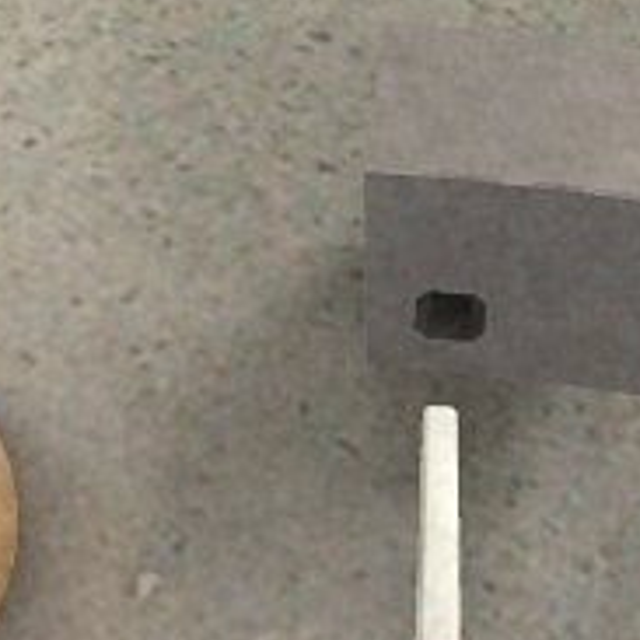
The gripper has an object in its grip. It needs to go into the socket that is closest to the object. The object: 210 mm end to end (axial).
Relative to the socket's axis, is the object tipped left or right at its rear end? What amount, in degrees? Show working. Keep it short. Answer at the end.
Leading end at (439, 412)
30 mm back along its center line: (437, 595)
If it were straight, that would be at (423, 592)
The difference has a component of 14.9 px right
At about 7.8 px/mm, that's 14.9 / 7.8 = 1.9 mm
Its rear end leans asin(1.9 / 30) = 4° that way, so its leading end points left
Answer: right, 4°
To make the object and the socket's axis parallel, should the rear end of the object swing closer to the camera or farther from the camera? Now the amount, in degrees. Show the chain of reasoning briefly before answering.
Leading end at (439, 412)
30 mm back along its center line: (437, 595)
If it were straight, that would be at (423, 592)
The difference has a component of 1.6 px farther from the camera
At about 3.91 px/mm, that's 1.6 / 3.91 = 0.4 mm
Its rear end leans asin(0.4 / 30) = 1° that way, so its leading end points closer to the camera
Answer: closer, 1°
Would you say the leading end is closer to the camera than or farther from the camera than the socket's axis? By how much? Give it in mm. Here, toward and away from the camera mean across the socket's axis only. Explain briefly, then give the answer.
Leading end at (439, 412), socket at (449, 316)
Gap along the axis ≈ 24.1 mm
Pushed straight in, it lands at (449, 291)
Its miss has a component of 24.8 px closer to the camera
Scale that way ≈ 4.39 px/mm
Offset = 24.8 / 4.39 = 5.6 mm
Answer: closer, 5.6 mm
